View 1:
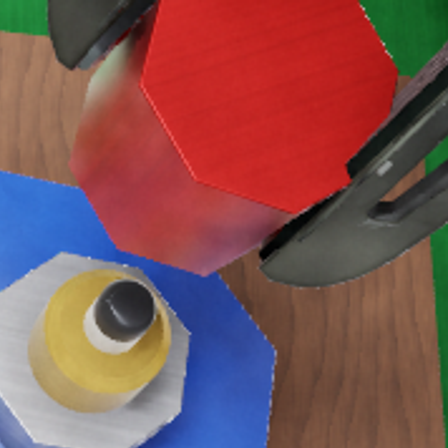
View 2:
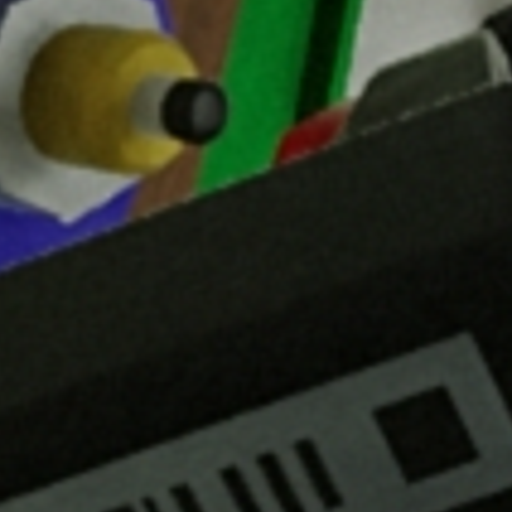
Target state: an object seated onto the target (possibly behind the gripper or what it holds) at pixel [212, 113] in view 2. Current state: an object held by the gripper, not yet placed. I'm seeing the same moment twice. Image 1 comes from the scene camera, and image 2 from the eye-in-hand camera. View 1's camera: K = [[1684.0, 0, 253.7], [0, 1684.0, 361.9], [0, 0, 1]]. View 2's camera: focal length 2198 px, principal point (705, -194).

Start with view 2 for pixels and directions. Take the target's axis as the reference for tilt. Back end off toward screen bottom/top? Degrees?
Toward screen top, 6°

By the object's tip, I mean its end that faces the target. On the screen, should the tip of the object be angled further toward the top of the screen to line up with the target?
Yes

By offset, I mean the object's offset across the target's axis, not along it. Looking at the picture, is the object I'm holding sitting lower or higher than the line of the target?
lower

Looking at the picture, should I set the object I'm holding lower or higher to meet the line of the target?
higher

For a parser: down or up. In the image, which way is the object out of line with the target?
down

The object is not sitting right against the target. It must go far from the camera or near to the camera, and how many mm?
Far from the camera, by 1.0 mm.
